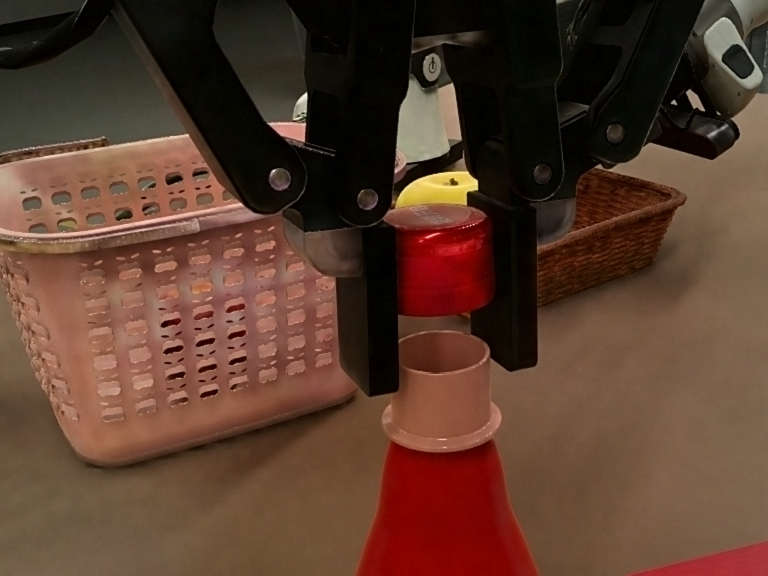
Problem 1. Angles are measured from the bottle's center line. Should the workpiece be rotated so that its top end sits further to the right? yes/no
yes
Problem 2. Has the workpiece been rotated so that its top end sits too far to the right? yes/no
no
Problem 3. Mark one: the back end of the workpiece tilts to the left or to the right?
left
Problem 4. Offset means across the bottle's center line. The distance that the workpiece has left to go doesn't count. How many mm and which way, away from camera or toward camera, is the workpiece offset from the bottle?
2.1 mm away from the camera.
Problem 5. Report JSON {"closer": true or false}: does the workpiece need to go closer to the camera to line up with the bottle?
{"closer": true}
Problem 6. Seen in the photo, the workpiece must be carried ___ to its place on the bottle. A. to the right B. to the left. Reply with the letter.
A
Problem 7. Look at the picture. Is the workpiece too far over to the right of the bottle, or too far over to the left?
left
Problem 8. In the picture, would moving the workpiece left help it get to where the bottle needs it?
No
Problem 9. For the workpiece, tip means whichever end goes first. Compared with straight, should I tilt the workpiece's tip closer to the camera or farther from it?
Farther from the camera.
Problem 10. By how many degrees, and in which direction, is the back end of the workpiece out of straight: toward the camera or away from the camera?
4°, away from the camera
